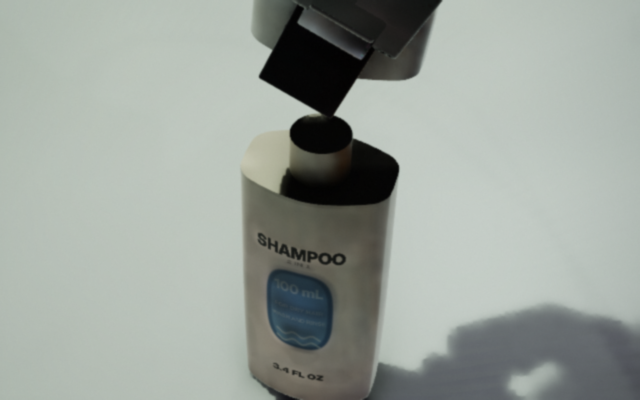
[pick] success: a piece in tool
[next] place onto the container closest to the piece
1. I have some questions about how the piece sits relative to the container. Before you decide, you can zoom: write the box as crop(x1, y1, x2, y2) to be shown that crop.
crop(220, 0, 510, 290)
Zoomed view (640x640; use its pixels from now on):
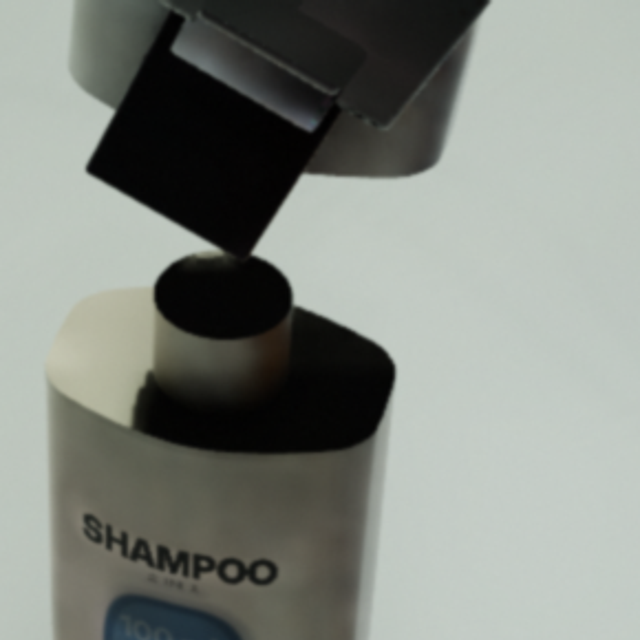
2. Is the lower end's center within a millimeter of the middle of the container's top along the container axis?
No
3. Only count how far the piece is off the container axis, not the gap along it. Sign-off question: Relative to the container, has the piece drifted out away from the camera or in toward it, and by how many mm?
In toward the camera, 3.2 mm
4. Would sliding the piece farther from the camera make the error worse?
No
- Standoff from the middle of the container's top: 35.3 mm
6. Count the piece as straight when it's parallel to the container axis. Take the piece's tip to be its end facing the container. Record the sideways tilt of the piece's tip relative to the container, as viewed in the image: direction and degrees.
Left, 6°
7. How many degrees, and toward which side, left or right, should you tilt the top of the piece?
6 degrees, left
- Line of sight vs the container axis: 50°
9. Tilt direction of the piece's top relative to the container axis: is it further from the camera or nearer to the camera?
Nearer
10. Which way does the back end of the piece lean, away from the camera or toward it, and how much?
Toward the camera, 2 degrees.
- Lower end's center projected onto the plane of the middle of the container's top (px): (254, 310)
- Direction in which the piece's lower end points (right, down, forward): [-0.12, 0.69, 0.71]
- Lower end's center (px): (264, 81)
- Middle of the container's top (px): (223, 293)
